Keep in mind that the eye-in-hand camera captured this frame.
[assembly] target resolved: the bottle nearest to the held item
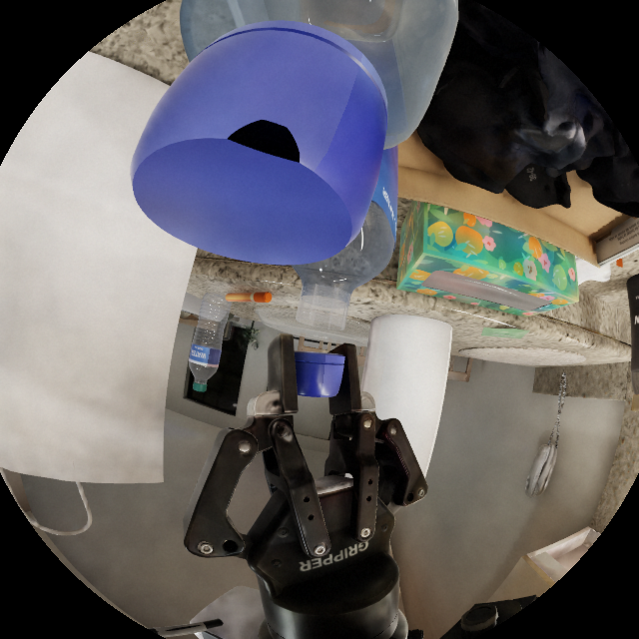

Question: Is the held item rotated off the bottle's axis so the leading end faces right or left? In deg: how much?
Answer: Left, 7 degrees

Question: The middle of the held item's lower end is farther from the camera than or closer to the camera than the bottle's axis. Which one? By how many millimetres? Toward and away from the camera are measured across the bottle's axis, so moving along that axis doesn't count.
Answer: Unclear from this view: somewhere between 1.0 mm farther and 17.0 mm farther. I'd look again from closer, or from another side.

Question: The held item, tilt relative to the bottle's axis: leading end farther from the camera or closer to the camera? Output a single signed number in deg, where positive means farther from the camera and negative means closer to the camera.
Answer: 1
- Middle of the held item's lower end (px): [315, 352]
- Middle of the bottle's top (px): [320, 324]
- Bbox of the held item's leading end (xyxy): [285, 350, 345, 355]
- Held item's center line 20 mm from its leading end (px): [312, 390]
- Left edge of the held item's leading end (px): [285, 350]
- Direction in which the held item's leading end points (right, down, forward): [0.07, -0.98, 0.17]
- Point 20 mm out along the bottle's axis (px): [312, 364]
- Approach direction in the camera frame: [0.19, -0.97, 0.15]
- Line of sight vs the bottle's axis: 82 degrees

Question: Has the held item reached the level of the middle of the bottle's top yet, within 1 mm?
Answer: No
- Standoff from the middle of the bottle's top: 14.2 mm
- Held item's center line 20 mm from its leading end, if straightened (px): [307, 389]
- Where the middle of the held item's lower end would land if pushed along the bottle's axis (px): [320, 326]
